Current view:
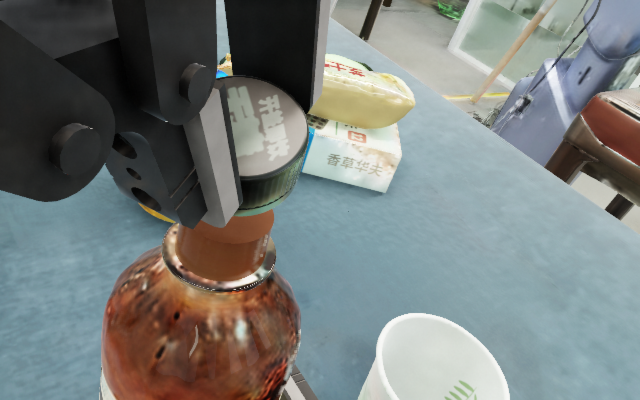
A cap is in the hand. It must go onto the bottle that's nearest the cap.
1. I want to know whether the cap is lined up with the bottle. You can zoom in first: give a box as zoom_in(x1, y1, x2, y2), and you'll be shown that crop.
zoom_in(100, 70, 350, 320)
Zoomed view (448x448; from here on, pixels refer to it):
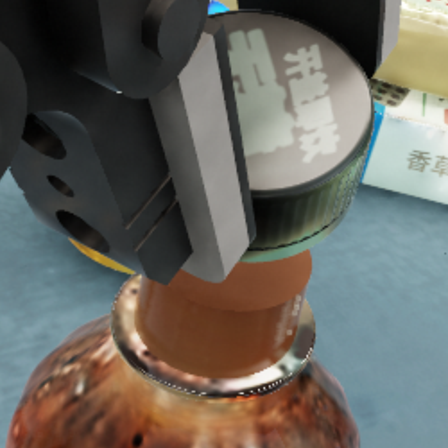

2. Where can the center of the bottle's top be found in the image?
(231, 252)

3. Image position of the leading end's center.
(250, 166)

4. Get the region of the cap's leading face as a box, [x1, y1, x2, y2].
[137, 80, 357, 263]

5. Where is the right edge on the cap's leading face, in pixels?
(357, 183)

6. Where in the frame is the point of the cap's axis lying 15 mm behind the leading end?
(253, 101)

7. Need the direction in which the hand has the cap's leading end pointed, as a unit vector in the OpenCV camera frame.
[-0.18, 0.48, 0.86]

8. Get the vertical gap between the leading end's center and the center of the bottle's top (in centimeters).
1.65 cm

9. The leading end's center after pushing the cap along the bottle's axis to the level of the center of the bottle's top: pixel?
(233, 252)

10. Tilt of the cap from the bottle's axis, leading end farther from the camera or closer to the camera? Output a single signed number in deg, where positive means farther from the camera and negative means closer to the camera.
22

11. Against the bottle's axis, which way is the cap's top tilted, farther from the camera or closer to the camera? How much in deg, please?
closer, 22°
